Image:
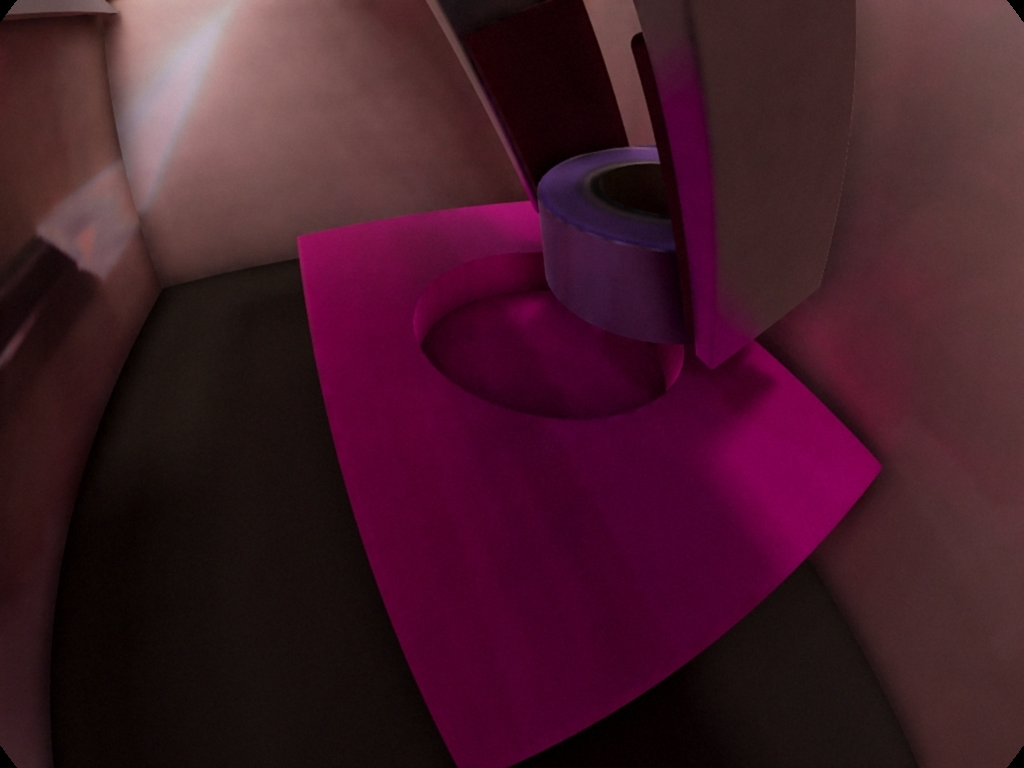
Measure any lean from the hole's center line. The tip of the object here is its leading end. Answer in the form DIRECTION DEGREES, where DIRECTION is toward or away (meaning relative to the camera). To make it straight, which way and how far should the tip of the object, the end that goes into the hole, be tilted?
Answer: toward 8

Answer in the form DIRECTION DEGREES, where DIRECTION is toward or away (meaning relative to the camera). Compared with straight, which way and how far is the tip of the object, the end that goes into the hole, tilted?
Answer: away 8

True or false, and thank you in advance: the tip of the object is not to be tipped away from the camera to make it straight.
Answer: True

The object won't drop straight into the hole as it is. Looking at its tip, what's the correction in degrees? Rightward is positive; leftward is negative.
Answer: -10°

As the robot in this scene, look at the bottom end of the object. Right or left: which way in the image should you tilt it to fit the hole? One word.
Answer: left

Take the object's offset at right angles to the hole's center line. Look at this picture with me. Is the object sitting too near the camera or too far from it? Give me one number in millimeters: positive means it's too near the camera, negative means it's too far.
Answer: -15.0 mm

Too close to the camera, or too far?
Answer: Too far.

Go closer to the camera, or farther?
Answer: Closer.

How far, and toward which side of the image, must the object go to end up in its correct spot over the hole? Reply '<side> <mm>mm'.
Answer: left 16.7mm

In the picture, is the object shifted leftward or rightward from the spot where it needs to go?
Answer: It's shifted rightward.
